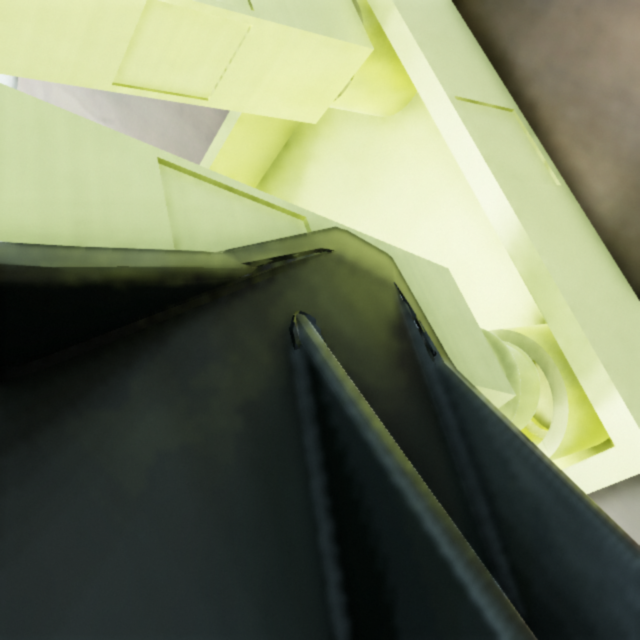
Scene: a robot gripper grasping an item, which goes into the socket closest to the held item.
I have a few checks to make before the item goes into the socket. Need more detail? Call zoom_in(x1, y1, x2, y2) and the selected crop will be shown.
zoom_in(420, 310, 640, 530)
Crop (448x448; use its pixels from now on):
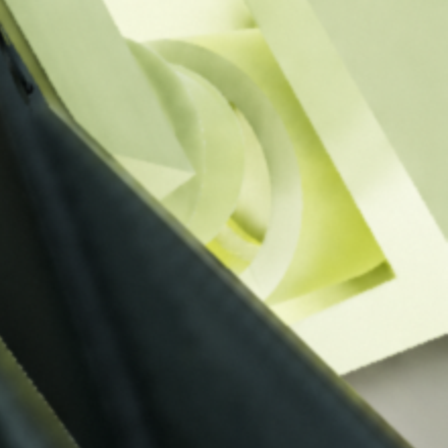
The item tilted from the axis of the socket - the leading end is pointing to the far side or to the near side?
Far side
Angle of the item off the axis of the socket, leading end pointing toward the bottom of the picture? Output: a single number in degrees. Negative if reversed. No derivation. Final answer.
15
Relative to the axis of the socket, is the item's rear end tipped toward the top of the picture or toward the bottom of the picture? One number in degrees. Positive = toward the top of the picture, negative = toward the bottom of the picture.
15
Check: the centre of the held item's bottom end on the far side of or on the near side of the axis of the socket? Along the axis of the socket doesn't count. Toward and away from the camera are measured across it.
Near side
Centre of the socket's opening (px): (170, 182)
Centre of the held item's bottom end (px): (163, 165)
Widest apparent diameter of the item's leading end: 194 px
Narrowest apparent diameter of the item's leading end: 162 px
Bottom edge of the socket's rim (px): (200, 294)
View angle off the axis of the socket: 37°
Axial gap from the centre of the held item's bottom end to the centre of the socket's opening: 5.4 mm
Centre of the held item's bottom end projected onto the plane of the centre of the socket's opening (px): (193, 158)
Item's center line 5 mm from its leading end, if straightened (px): (134, 171)
